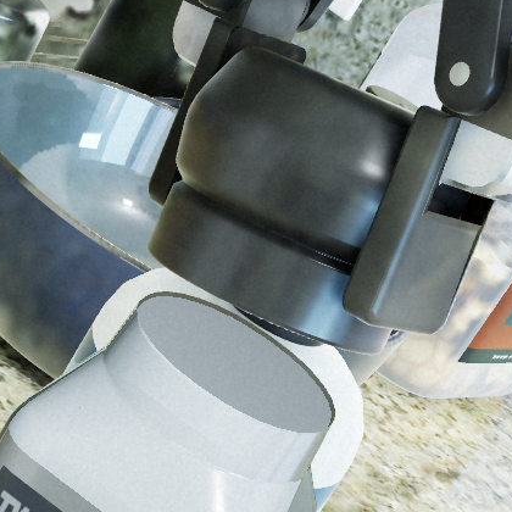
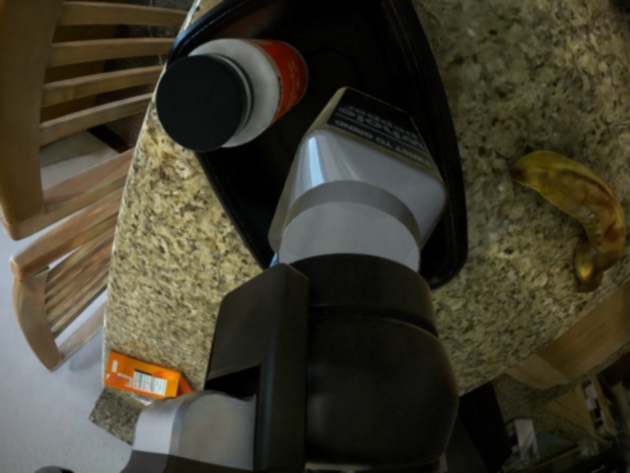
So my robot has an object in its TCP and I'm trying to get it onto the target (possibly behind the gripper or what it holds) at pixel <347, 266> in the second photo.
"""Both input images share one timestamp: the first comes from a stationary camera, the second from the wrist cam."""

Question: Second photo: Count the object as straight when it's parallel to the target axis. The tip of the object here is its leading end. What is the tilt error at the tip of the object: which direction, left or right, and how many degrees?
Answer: Left, 6°
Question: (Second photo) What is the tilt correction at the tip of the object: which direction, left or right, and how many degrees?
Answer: Right, 6°
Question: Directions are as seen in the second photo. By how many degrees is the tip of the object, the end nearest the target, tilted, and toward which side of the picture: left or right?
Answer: 6° to the left
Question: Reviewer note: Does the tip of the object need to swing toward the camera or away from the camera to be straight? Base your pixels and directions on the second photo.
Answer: The tip needs to swing 13° away from the camera.
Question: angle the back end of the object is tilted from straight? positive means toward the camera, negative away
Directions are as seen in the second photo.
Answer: -13°
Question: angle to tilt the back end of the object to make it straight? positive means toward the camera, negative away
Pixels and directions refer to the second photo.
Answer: +13°
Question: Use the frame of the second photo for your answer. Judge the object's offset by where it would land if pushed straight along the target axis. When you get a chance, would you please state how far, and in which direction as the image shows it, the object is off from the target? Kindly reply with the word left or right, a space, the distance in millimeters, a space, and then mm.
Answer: right 0.9 mm
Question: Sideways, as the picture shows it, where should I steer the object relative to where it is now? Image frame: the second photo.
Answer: Further left
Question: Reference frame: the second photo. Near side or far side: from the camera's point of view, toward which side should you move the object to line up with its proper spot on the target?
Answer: Near side
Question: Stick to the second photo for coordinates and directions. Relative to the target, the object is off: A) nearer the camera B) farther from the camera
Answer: B
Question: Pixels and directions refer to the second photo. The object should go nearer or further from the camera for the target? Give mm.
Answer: Nearer, 6.0 mm.
